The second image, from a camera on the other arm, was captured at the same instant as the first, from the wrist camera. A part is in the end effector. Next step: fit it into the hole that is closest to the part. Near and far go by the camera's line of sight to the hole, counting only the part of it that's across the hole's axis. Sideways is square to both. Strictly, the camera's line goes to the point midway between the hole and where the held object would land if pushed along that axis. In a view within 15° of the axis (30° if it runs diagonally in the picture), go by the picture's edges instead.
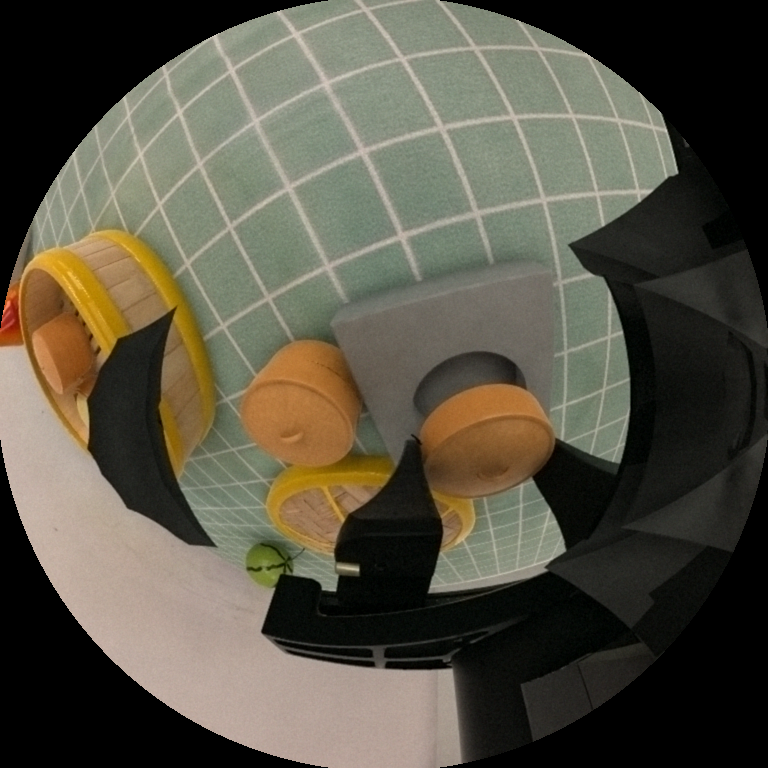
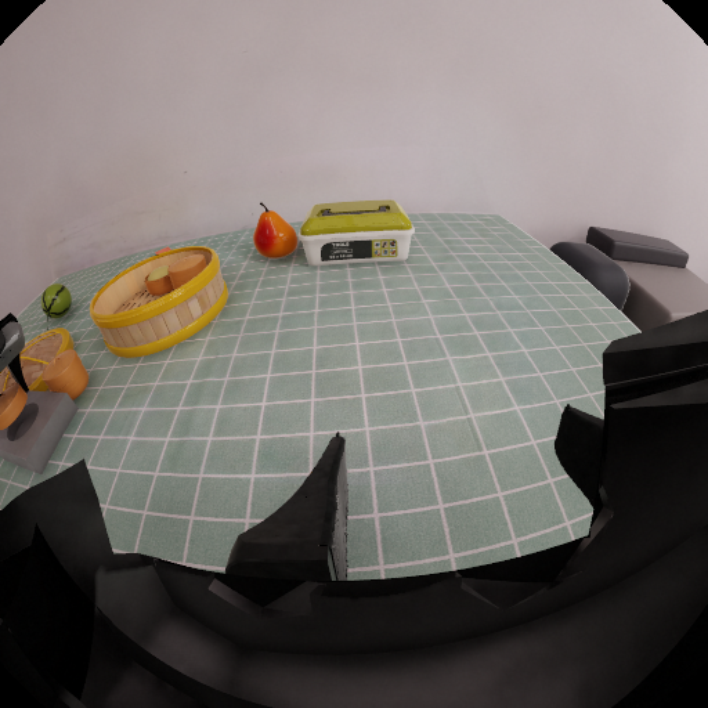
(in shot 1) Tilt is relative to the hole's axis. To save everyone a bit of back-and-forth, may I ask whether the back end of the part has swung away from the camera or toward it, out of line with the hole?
Away
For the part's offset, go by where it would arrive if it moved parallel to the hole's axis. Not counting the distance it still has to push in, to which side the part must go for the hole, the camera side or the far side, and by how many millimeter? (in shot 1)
To the camera side, 4 mm.
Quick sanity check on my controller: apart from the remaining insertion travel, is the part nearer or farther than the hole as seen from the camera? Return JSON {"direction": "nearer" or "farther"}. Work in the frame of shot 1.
{"direction": "farther"}
